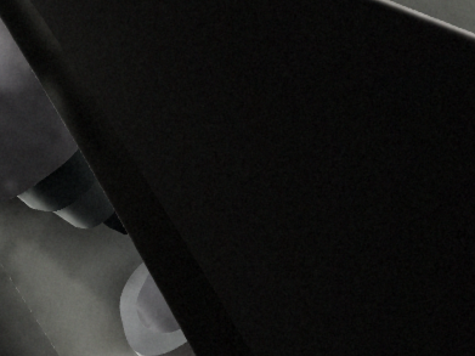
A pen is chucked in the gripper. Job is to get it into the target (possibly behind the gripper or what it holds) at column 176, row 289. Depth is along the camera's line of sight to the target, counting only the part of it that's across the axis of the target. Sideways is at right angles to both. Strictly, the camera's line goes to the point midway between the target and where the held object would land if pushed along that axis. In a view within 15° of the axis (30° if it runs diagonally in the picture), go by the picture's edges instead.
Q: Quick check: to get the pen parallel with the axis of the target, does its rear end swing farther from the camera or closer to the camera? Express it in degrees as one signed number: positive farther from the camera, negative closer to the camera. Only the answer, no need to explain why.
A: 15
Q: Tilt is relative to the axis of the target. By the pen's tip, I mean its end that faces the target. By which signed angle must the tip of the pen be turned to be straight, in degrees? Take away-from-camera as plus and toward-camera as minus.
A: -15°
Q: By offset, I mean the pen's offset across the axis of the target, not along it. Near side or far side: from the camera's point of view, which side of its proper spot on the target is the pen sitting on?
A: Far side
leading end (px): (126, 232)
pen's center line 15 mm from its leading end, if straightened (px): (52, 144)
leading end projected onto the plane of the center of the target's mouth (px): (164, 279)
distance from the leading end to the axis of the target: 2.8 mm
